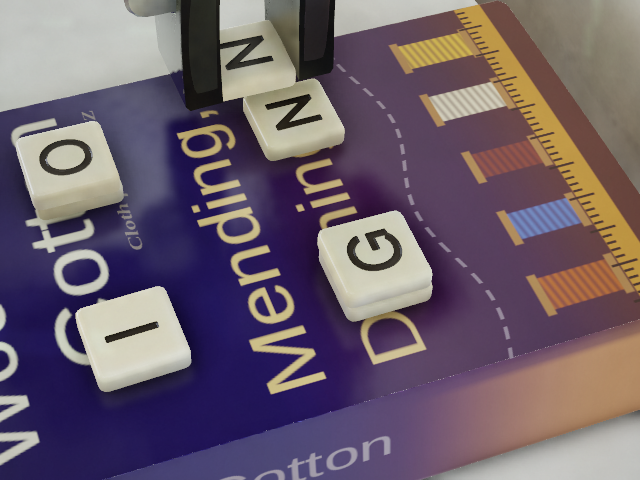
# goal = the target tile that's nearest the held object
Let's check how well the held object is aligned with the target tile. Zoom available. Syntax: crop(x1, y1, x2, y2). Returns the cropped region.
crop(70, 0, 430, 360)
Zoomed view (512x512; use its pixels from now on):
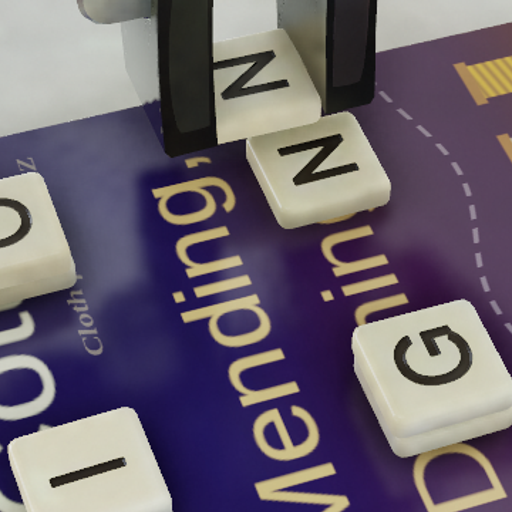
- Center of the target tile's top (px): (317, 158)
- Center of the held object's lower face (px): (248, 94)
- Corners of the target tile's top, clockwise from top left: (242, 133), (351, 106), (394, 185), (281, 213)
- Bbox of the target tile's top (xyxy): [242, 106, 394, 213]
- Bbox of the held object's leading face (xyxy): [175, 43, 323, 147]
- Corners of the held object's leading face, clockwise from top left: (175, 67), (286, 43), (323, 121), (209, 147)
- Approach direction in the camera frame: [-0.04, 0.63, 0.77]
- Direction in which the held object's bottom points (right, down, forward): [-0.04, 0.62, 0.78]
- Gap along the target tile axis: 6.7 mm
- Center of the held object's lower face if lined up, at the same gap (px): (318, 129)
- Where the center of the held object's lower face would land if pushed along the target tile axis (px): (248, 123)
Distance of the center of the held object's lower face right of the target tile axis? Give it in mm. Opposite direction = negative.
-11.4
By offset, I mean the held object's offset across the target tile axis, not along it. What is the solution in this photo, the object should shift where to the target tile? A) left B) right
B
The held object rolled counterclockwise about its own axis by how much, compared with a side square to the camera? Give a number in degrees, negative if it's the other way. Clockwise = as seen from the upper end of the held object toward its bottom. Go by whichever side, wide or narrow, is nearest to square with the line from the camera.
17
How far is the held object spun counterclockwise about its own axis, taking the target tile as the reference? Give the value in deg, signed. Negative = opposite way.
-1
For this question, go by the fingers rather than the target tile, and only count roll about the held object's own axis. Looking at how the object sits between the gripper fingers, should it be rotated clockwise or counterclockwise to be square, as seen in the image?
Counterclockwise
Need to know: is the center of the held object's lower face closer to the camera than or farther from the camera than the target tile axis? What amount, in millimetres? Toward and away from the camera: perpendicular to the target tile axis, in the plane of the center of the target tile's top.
8.0 mm farther
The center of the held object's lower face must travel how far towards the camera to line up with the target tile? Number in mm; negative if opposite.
8.0
